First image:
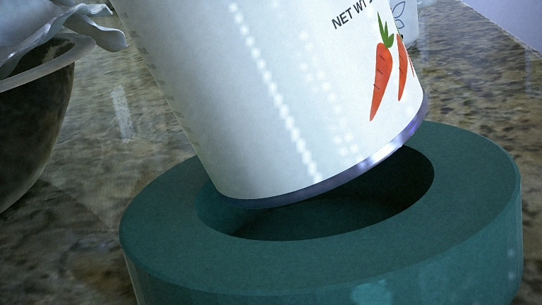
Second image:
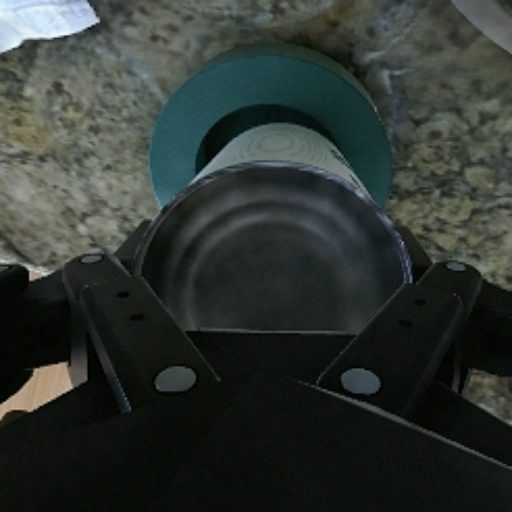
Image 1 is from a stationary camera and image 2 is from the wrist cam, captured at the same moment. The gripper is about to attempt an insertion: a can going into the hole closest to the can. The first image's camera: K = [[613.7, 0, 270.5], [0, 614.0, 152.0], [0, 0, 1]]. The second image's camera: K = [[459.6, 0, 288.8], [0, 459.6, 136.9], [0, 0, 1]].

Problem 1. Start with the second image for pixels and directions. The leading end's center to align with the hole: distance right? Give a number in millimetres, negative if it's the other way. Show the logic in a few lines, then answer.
Leading end at (280, 196), hole at (269, 174)
Gap along the axis ≈ 10.7 mm
Pushed straight in, it lands at (281, 185)
Its miss has a component of 13.5 px right
Scale that way ≈ 1.93 px/mm
Offset = 13.5 / 1.93 = 7.0 mm
Answer: -7.0
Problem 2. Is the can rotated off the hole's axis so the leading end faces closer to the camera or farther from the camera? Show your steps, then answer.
If it were straight, the can would be seen about 30° from end-on
It's seen about 14° from end-on
Its tail end leans 30 - 14 = 16° closer to the camera, so its leading end points farther from the camera
Answer: farther
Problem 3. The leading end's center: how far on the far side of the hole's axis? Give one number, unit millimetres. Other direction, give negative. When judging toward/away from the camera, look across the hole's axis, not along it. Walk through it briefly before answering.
The second image: leading end at (280, 196), hole at (269, 174)
The first image: leading end at (317, 140), hole at (311, 180)
Let g be the gap along the axis, d the offset away from the second image's camera, and s the offset to the right in the second image
s ≈ 7.0 mm
In the second image it looks 9.6 mm out along the axis: 0.47 g + 0.88 d - 0.03 s = 9.6
In the first image it looks 12.9 mm out along the axis: 0.92 g + 0.06 d + 0.39 s = 12.9
Solving: g = 10.7 mm, d = 5.4 mm
Answer: 5.4
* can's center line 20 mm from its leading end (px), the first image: (292, 87)
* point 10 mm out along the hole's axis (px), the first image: (306, 152)
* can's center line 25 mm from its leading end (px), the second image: (279, 210)
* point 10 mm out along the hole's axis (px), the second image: (267, 184)
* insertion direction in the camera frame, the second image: [0.03, -0.39, 0.92]
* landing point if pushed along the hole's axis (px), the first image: (322, 169)
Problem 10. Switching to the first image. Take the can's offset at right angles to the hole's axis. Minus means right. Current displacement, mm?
-4.1 mm
